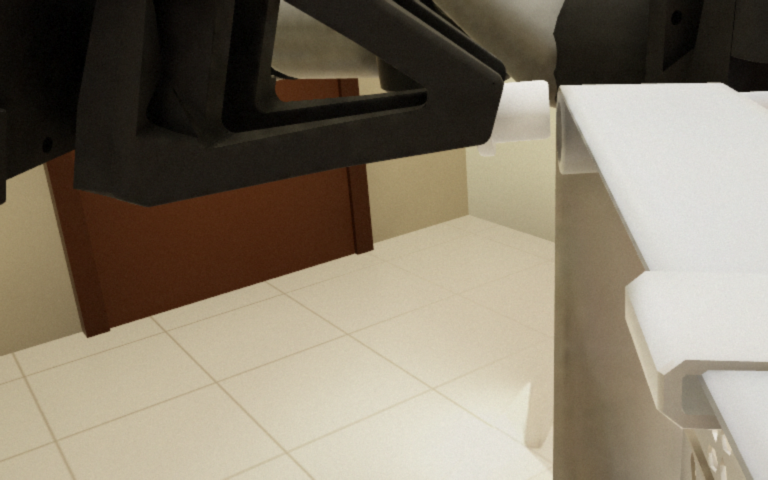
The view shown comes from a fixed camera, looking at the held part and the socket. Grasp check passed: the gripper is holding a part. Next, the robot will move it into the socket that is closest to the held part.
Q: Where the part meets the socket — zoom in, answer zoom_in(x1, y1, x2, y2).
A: zoom_in(440, 0, 620, 180)
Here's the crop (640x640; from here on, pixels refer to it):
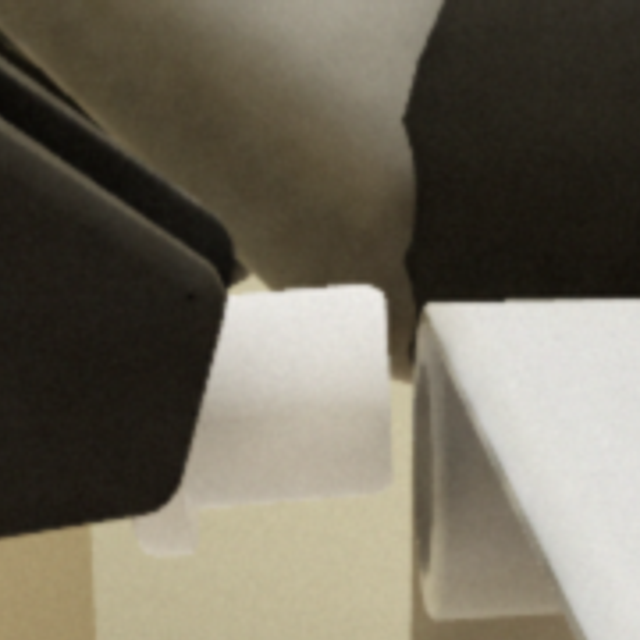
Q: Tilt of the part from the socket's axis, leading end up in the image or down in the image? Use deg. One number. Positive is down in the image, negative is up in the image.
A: -1
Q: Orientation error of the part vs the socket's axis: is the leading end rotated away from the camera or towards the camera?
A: Towards
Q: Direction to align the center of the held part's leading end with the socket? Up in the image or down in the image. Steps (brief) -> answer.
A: Leading end at (388, 388), socket at (425, 471)
Gap along the axis ≈ 2.2 mm
Pushed straight in, it lands at (424, 386)
Its miss has a component of 84.5 px up in the image
Scale that way ≈ 16.16 px/mm
Offset = 84.5 / 16.16 = 5.2 mm
Answer: Down
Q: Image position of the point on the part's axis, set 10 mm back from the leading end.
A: (226, 402)
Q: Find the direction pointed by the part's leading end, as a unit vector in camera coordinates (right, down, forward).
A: [0.98, -0.05, -0.21]
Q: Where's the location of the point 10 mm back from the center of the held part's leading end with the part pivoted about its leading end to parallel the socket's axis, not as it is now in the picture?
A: (226, 397)
